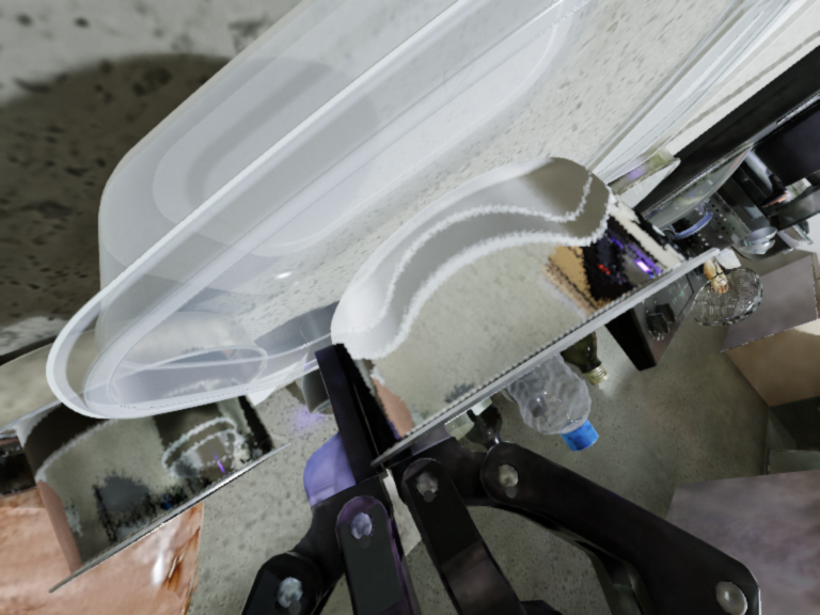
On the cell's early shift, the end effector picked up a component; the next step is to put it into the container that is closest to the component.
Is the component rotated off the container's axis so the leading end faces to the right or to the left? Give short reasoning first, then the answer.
Leading end at (452, 265)
30 mm back along its center line: (504, 336)
If it were straight, that would be at (502, 338)
The difference has a component of 2.9 px to the right
At about 3.11 px/mm, that's 2.9 / 3.11 = 0.9 mm
Its back end leans asin(0.9 / 30) = 2° that way, so its leading end points to the left
Answer: left

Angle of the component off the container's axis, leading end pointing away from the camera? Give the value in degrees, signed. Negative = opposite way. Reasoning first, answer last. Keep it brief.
If it were straight, the component would be seen about 78° from end-on
It's seen about 70° from end-on
Its back end leans 78 - 70 = 8° nearer to the camera, so its leading end points further from the camera
Answer: 8

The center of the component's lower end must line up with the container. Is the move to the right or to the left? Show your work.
Leading end at (452, 265), container at (472, 229)
Gap along the axis ≈ 6.4 mm
Pushed straight in, it lands at (442, 250)
Its miss has a component of 36.5 px to the left
Scale that way ≈ 2.95 px/mm
Offset = 36.5 / 2.95 = 12.4 mm
Answer: right
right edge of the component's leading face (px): (566, 180)
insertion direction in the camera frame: [-0.53, -0.83, 0.17]
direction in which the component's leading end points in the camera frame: [-0.51, -0.80, 0.32]
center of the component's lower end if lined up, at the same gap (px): (483, 244)
